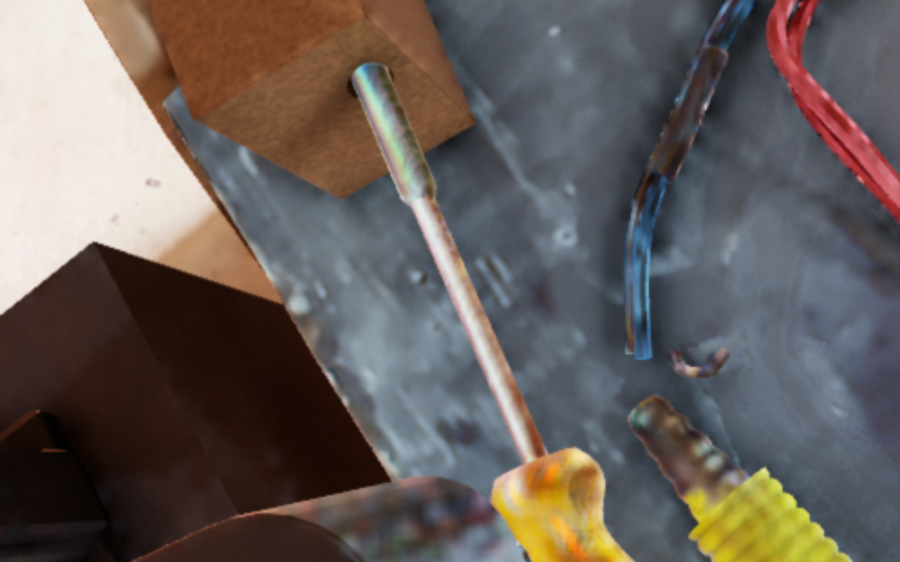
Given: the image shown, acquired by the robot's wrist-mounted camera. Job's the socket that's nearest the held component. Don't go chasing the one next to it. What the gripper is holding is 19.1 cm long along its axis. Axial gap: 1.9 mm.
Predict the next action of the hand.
Shift the held component 6.9 mm away from the camera. Then guide it straight in.
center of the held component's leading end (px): x=368, y=73
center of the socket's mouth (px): x=370, y=82
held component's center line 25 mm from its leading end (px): x=407, y=167
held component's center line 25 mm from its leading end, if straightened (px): x=407, y=166
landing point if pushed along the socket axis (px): x=365, y=66
